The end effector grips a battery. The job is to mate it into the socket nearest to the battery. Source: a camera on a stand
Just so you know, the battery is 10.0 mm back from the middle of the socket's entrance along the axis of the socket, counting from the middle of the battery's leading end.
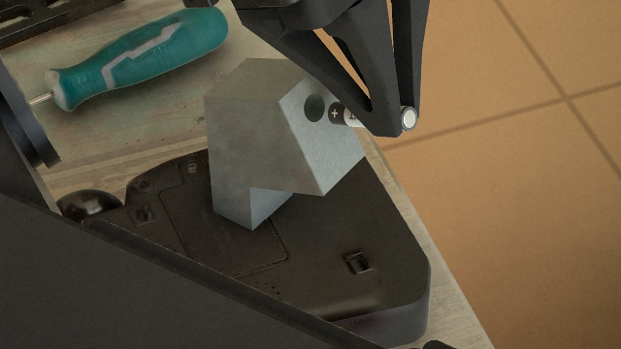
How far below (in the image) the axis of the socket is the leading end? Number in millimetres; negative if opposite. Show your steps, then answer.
Leading end at (333, 112), socket at (314, 107)
Gap along the axis ≈ 10.0 mm
Pushed straight in, it lands at (317, 111)
Its miss has a component of 3.8 px down in the image
Scale that way ≈ 2.31 px/mm
Offset = 3.8 / 2.31 = 1.6 mm
=> 1.6
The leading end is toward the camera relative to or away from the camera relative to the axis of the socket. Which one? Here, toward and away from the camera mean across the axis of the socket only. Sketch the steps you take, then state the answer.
Leading end at (333, 112), socket at (314, 107)
Gap along the axis ≈ 10.0 mm
Pushed straight in, it lands at (317, 111)
Its miss has a component of 3.4 px away from the camera
Scale that way ≈ 1.67 px/mm
Offset = 3.4 / 1.67 = 2.0 mm
=> Away
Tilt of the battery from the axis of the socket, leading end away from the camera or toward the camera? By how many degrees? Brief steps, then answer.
If it were straight, the battery would be seen about 44° from end-on
It's seen about 45° from end-on
Its back end leans 45 - 44 = 1° away from the camera, so its leading end points toward the camera
=> Toward, 1°
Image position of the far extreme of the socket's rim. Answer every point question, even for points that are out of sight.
(324, 108)
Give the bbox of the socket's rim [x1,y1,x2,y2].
[303, 93, 324, 122]
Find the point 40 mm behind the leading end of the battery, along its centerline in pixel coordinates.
(402, 118)
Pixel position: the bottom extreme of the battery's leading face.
(332, 124)
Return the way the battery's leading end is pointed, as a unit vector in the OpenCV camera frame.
[-0.70, -0.08, 0.71]
